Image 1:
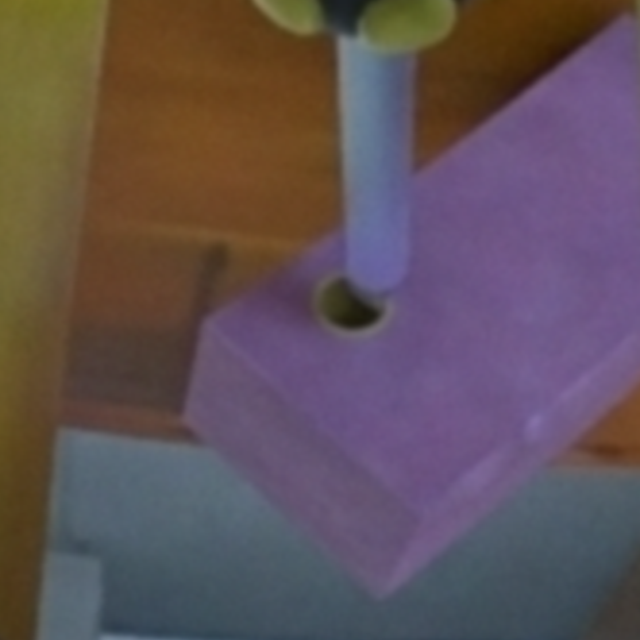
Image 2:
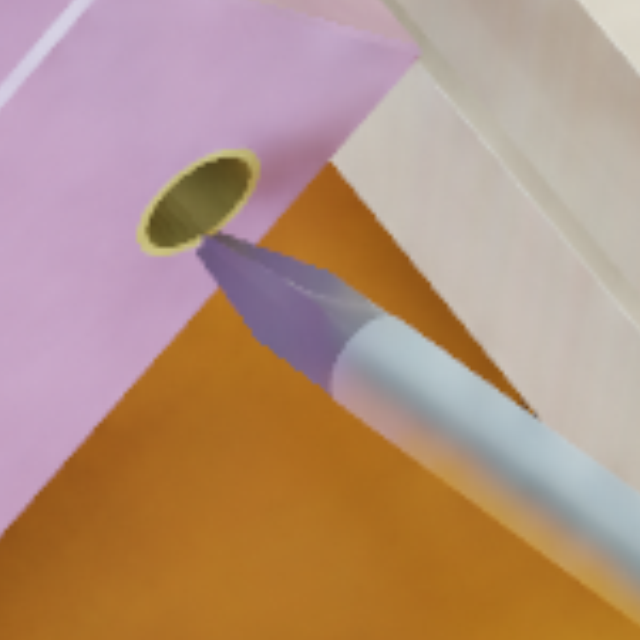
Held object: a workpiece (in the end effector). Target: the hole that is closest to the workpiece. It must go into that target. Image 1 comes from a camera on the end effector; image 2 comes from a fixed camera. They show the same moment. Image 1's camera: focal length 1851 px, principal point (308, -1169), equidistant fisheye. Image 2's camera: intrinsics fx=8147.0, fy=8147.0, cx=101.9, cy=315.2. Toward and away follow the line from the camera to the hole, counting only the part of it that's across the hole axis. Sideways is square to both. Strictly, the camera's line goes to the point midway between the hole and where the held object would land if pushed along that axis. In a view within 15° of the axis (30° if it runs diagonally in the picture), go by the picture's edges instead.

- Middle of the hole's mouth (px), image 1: (352, 303)
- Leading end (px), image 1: (377, 304)
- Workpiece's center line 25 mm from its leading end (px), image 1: (377, 226)
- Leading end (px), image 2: (206, 242)
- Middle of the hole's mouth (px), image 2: (198, 202)
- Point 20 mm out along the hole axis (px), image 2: (404, 455)
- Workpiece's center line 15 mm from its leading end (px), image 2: (394, 379)
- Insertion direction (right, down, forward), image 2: [-0.55, -0.69, 0.47]
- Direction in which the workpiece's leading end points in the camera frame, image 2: [-0.66, -0.50, 0.56]
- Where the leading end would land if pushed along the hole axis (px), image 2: (169, 196)
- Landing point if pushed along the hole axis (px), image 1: (371, 319)

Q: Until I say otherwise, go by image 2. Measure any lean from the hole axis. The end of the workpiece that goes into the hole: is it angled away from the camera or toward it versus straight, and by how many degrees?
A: Away from the camera, 7°

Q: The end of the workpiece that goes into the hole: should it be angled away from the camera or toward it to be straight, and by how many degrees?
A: Toward the camera, 7°

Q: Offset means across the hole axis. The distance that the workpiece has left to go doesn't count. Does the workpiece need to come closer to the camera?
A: No.

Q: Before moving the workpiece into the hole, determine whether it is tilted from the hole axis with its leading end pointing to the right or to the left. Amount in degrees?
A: 12° left
